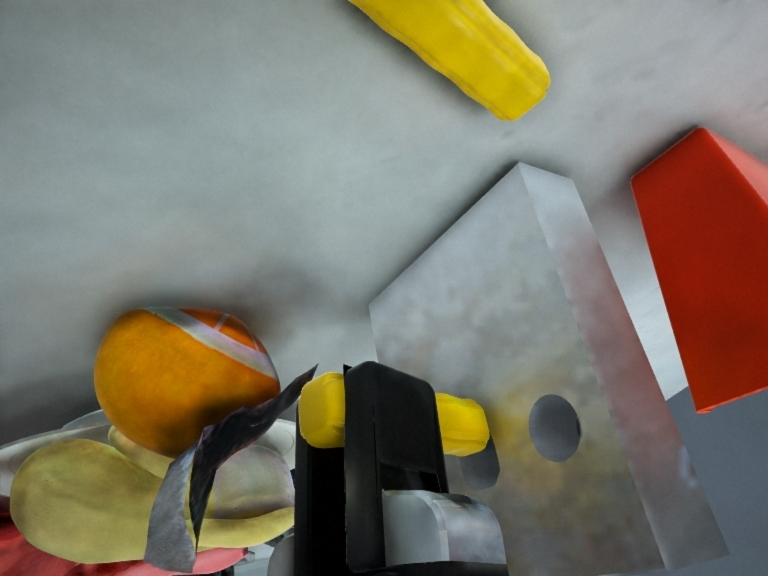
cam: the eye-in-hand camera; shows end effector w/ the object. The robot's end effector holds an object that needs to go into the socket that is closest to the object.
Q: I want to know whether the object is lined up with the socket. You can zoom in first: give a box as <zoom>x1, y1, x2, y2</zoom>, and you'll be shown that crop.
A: <zoom>280, 300, 530, 550</zoom>
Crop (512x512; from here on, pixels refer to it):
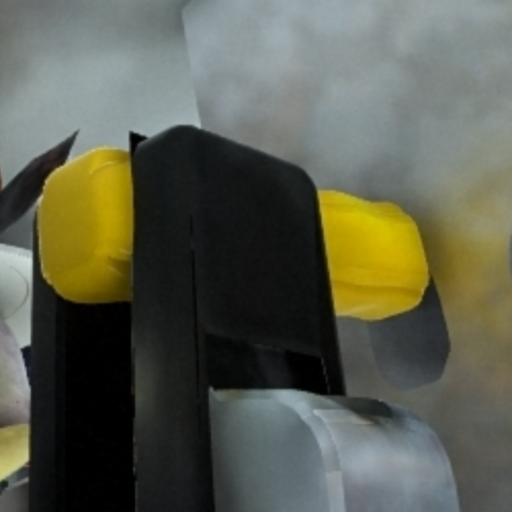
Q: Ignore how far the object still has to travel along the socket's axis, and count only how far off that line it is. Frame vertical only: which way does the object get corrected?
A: Toward the bottom
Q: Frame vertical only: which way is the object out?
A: Toward the top
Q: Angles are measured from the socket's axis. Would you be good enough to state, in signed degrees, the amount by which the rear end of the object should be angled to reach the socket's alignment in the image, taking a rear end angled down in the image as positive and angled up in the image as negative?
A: +5°
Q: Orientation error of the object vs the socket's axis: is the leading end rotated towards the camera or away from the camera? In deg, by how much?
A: 15° away
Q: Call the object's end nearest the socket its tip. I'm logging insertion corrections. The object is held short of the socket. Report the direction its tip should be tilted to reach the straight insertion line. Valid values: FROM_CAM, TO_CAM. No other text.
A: TO_CAM
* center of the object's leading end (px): (391, 262)
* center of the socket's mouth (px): (404, 322)
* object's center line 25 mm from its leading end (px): (262, 245)
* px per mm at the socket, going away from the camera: 5.2
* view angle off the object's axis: 35°
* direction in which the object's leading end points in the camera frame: [0.69, 0.26, 0.68]
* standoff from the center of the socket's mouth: 1.8 mm
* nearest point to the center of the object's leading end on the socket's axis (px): (393, 323)
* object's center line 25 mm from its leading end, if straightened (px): (226, 266)
